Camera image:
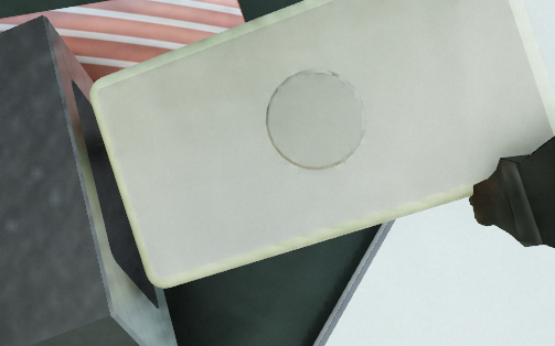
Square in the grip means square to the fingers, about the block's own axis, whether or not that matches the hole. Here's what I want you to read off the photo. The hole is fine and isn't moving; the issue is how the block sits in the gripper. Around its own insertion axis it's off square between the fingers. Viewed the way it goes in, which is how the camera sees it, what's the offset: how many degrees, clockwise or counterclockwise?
13 degrees counterclockwise
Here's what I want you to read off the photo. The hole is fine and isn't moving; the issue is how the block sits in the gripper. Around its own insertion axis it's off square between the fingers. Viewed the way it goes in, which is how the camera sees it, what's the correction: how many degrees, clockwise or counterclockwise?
13 degrees clockwise
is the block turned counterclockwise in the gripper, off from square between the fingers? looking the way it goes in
yes
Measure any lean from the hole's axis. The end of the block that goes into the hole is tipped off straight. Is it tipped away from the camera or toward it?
away
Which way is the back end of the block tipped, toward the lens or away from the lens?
Toward the lens
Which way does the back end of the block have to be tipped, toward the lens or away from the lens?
Away from the lens
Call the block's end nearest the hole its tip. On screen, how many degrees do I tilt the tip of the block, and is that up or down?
3°, down
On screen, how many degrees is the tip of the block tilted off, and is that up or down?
3°, up
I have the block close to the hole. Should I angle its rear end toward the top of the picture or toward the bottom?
Top
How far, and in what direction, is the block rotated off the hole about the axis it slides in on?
29 degrees counterclockwise
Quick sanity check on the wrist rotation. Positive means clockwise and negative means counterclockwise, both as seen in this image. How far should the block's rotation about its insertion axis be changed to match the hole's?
29°
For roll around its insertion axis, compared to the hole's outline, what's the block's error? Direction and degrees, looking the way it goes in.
Counterclockwise 29°
